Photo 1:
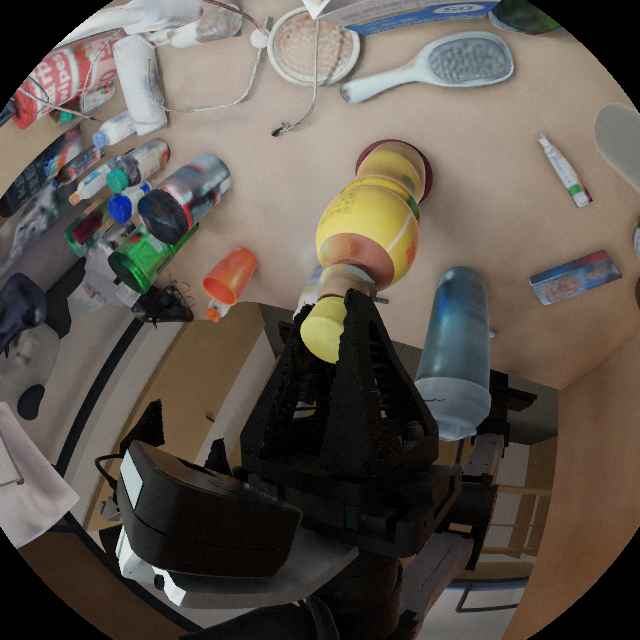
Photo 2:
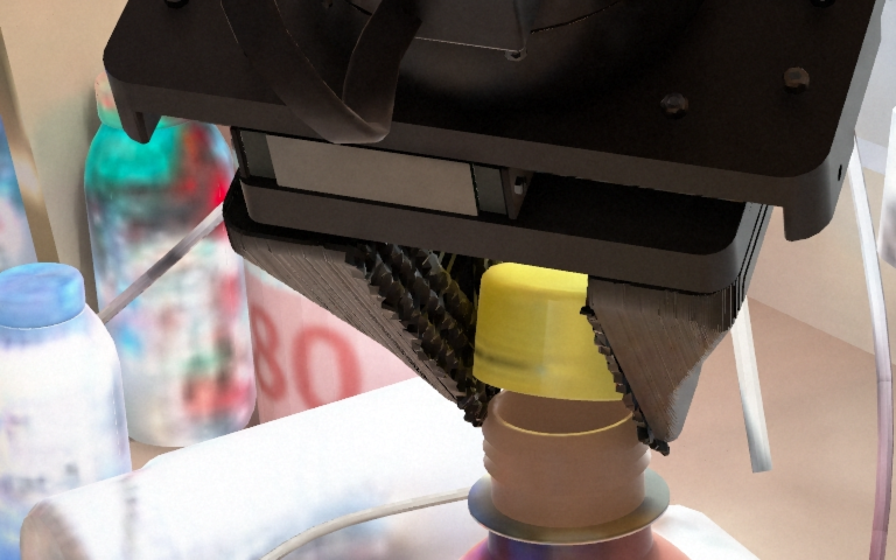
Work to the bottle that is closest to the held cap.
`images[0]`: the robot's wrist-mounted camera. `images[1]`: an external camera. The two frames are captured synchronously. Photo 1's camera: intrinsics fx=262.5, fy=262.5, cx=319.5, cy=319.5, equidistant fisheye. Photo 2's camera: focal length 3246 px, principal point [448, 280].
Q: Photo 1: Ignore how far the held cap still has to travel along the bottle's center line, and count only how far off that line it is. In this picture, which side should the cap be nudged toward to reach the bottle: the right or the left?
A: It should be nudged toward the left.

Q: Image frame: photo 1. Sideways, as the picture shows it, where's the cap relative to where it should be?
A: Too far right

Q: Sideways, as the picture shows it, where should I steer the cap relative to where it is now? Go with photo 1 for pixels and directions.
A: Further left

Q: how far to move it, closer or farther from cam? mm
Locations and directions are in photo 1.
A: closer, 0.9 mm

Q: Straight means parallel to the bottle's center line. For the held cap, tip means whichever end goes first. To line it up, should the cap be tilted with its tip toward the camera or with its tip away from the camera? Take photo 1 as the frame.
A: Tilt it 11° with its tip toward the camera.

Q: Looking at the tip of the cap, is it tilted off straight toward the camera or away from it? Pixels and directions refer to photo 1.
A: Away

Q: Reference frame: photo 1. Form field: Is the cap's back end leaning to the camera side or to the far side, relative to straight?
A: The back end leans 11° to the camera side.

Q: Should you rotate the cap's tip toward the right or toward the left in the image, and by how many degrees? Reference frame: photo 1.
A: Toward the left, 8°
